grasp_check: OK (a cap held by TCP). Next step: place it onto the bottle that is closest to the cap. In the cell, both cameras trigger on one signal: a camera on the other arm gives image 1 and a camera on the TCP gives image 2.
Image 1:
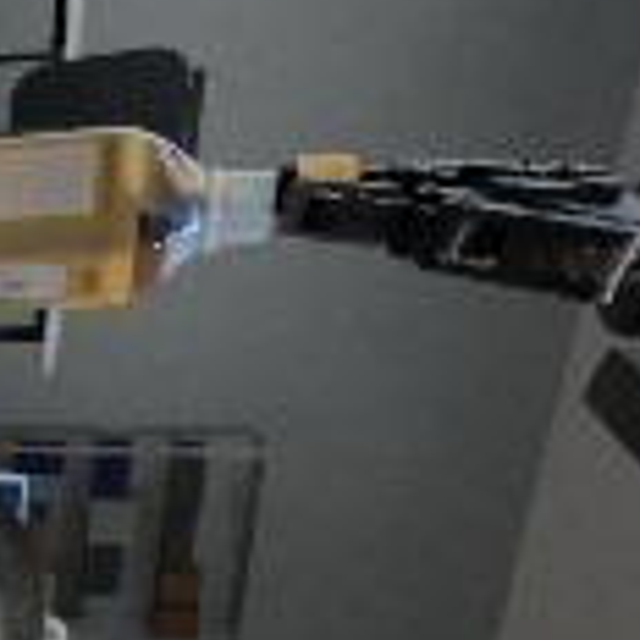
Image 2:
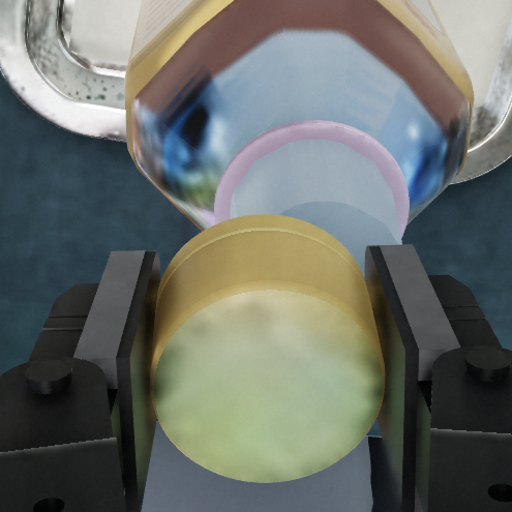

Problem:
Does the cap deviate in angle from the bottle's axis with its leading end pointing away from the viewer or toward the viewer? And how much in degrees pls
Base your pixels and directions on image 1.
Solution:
0 deg

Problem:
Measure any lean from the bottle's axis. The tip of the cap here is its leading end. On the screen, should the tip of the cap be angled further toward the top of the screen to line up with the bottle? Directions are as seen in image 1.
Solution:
No

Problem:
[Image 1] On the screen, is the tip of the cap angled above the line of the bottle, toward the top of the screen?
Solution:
Yes

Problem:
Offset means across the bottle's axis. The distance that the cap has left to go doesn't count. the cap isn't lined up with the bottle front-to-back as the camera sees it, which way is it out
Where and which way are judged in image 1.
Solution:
back, away from the camera

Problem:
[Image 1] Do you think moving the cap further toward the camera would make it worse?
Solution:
No
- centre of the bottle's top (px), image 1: (268, 206)
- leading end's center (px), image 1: (288, 198)
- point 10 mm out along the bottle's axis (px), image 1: (297, 204)
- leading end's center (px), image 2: (262, 309)
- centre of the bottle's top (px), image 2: (320, 276)
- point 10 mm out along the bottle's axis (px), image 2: (325, 313)
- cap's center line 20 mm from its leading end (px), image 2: (266, 386)
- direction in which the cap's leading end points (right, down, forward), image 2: [-0.05, -0.38, 0.93]
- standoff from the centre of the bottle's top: 8 mm
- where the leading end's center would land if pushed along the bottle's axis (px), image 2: (262, 280)
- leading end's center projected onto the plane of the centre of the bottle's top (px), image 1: (266, 200)
